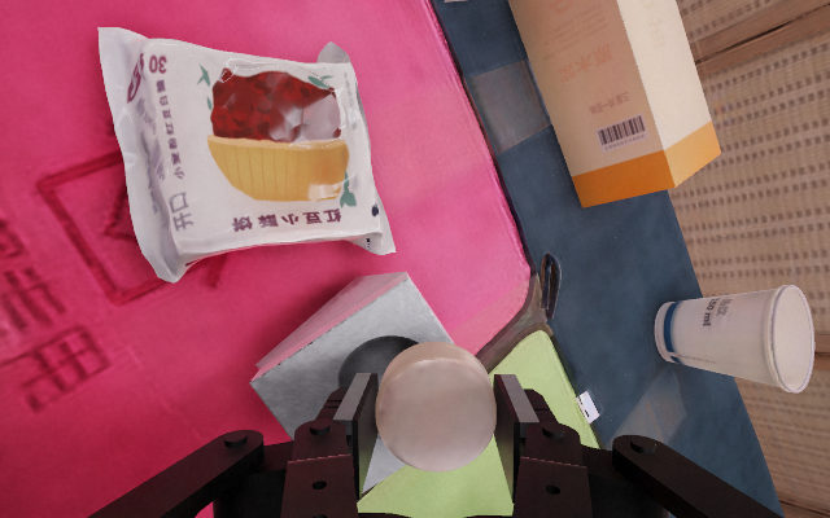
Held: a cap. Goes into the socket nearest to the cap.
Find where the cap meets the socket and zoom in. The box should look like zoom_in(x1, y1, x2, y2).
zoom_in(300, 188, 630, 518)
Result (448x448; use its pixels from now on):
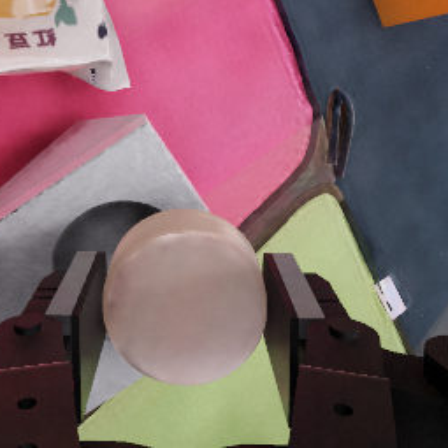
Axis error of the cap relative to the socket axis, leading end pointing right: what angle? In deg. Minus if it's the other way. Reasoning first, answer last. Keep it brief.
Leading end at (184, 282)
10 mm back along its center line: (184, 299)
If it were straight, that would be at (189, 299)
The difference has a component of 5.1 px left
At about 4.03 px/mm, that's 5.1 / 4.03 = 1.3 mm
Its rear end leans asin(1.3 / 10) = 7° that way, so its leading end points right
Final answer: 7
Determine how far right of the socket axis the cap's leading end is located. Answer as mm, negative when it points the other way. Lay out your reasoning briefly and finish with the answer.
Leading end at (184, 282), socket at (123, 271)
Gap along the axis ≈ 14.3 mm
Pushed straight in, it lands at (179, 261)
Its miss has a component of 56.5 px right
Scale that way ≈ 3.49 px/mm
Offset = 56.5 / 3.49 = 16.2 mm
Final answer: 16.2
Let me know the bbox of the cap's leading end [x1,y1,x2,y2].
[109, 208, 261, 354]
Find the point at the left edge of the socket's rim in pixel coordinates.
(50, 284)
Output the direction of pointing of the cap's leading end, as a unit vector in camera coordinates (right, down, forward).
[0.06, -0.11, 0.99]
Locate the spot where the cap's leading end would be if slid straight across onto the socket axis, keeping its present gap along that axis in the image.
(124, 293)
